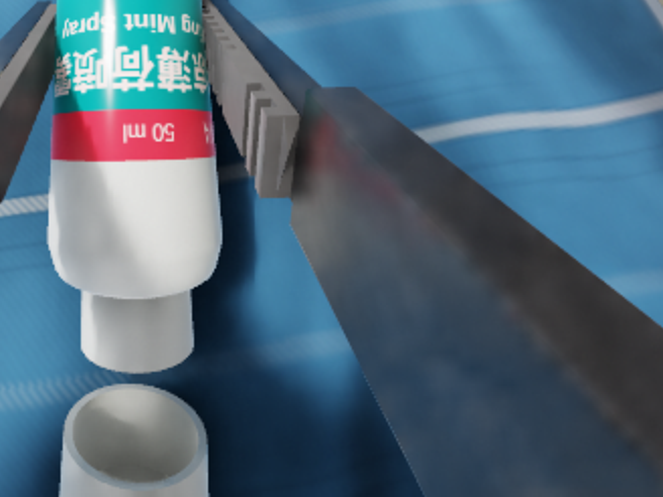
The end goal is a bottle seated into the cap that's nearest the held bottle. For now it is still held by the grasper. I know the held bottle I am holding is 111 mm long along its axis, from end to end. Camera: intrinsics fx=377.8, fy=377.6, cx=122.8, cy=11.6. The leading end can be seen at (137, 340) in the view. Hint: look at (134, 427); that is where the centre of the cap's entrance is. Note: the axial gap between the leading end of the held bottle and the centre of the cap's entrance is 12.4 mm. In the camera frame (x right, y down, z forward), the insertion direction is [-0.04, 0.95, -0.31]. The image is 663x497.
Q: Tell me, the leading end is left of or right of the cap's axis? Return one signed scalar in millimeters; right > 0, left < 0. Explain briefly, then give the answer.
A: Leading end at (137, 340), cap at (134, 427)
Gap along the axis ≈ 12.4 mm
Pushed straight in, it lands at (135, 427)
Its miss has a component of 0.6 px right
Scale that way ≈ 5.77 px/mm
Offset = 0.6 / 5.77 = 0.1 mm
Answer: 0.1

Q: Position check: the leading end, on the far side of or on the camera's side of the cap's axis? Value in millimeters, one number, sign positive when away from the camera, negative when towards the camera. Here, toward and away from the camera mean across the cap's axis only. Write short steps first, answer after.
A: Leading end at (137, 340), cap at (134, 427)
Gap along the axis ≈ 12.4 mm
Pushed straight in, it lands at (135, 427)
Its miss has a component of 0.5 px away from the camera
Scale that way ≈ 4.2 px/mm
Offset = 0.5 / 4.2 = 0.1 mm
Answer: 0.1

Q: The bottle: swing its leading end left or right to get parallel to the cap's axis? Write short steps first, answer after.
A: Leading end at (137, 340)
50 mm back along its center line: (130, 69)
If it were straight, that would be at (142, 69)
The difference has a component of 11.9 px left
At about 4.43 px/mm, that's 11.9 / 4.43 = 2.7 mm
Its back end leans asin(2.7 / 50) = 3° that way, so its leading end points right
Answer: Left
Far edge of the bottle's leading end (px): (137, 315)
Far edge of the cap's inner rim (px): (135, 388)
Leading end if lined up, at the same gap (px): (136, 340)
